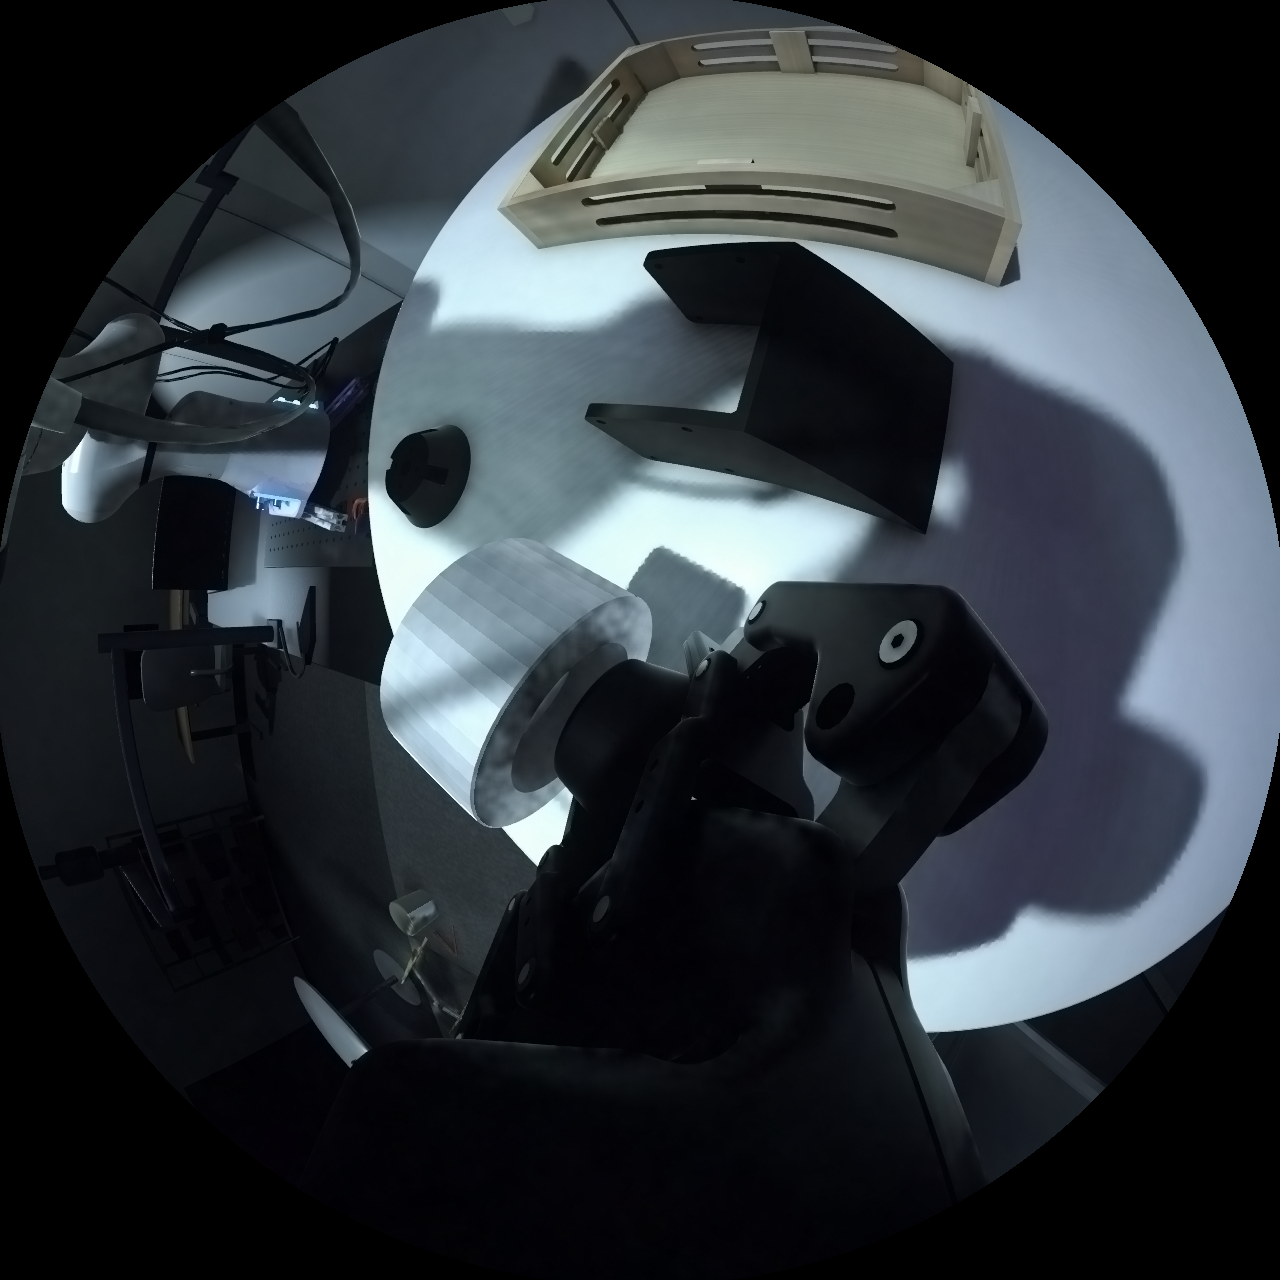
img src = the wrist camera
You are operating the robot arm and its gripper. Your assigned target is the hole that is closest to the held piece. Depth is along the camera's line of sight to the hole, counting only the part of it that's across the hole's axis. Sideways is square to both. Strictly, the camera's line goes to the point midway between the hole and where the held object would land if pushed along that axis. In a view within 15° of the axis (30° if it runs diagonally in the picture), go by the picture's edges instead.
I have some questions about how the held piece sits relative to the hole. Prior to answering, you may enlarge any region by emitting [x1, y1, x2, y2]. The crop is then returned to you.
[400, 560, 730, 890]
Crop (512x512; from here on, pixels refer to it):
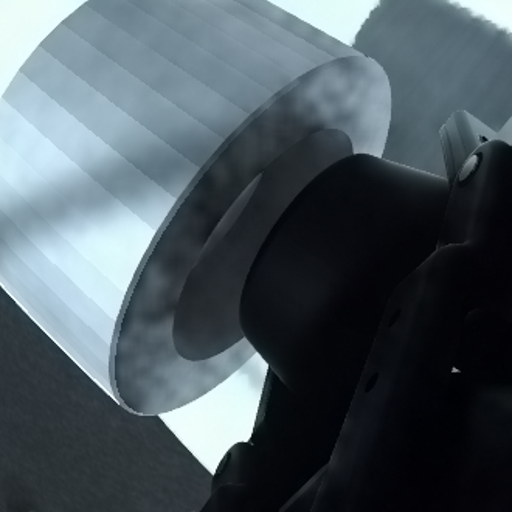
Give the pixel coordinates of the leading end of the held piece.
(310, 247)
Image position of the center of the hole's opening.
(270, 249)
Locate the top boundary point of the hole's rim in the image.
(349, 138)
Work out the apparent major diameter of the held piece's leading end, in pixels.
221 px
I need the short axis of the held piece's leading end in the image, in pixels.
78 px
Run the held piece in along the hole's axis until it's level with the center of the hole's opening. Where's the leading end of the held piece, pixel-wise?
(292, 235)
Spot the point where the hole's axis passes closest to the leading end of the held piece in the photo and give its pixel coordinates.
(288, 262)
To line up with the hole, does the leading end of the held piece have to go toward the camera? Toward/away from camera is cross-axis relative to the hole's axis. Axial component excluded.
Yes
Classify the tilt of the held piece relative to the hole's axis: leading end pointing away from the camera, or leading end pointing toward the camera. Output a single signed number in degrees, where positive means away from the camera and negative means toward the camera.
3.0
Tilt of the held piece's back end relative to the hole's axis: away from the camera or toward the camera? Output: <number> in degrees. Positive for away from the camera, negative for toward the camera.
-3.0
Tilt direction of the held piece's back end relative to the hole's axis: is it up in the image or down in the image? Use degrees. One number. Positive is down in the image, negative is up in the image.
-0.8
